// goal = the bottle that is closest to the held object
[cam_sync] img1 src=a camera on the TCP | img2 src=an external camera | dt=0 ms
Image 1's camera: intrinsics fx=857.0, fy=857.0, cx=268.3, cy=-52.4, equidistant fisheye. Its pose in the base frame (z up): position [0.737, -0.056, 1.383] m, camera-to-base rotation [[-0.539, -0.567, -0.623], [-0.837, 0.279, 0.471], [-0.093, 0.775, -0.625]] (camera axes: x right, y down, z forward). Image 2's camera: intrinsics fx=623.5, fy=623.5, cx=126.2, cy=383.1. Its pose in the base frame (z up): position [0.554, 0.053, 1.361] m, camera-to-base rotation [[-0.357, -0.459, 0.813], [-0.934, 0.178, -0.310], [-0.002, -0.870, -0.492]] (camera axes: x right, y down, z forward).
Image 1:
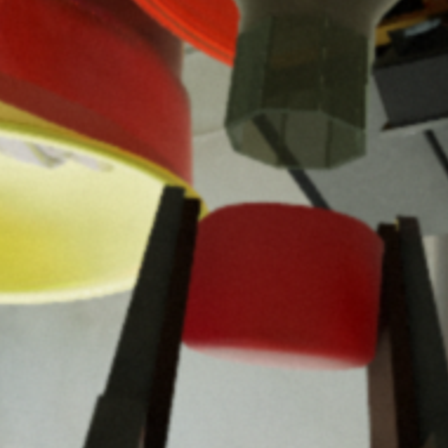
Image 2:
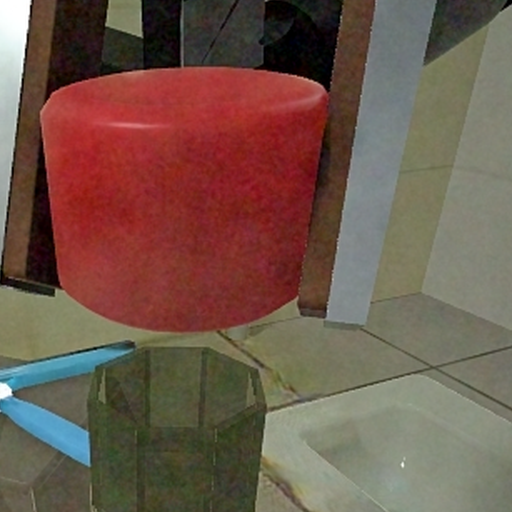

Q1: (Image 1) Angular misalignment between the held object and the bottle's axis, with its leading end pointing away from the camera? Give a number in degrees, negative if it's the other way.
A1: -5.2
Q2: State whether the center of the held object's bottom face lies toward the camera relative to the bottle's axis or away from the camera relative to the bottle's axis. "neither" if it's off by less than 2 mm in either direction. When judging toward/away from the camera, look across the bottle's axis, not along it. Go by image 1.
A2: neither
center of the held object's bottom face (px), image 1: (290, 227)
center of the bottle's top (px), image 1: (296, 142)
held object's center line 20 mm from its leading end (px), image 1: (277, 343)
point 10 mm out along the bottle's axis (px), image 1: (291, 194)
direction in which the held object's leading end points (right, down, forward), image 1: [0.11, -0.83, 0.55]
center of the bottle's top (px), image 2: (176, 383)
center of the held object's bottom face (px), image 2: (182, 279)
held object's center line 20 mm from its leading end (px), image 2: (184, 113)
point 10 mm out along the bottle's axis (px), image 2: (178, 318)
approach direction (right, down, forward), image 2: [0.00, 0.87, 0.49]
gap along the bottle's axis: 15.7 mm
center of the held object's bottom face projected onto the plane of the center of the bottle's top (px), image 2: (177, 386)
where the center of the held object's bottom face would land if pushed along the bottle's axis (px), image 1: (297, 144)
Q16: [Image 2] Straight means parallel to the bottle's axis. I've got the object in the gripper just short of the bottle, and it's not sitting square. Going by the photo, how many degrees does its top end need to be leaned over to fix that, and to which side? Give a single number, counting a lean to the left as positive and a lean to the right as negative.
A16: -1.7°
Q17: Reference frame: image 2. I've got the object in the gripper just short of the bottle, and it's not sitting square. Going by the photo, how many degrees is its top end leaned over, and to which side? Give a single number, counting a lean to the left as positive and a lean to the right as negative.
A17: 1.7°
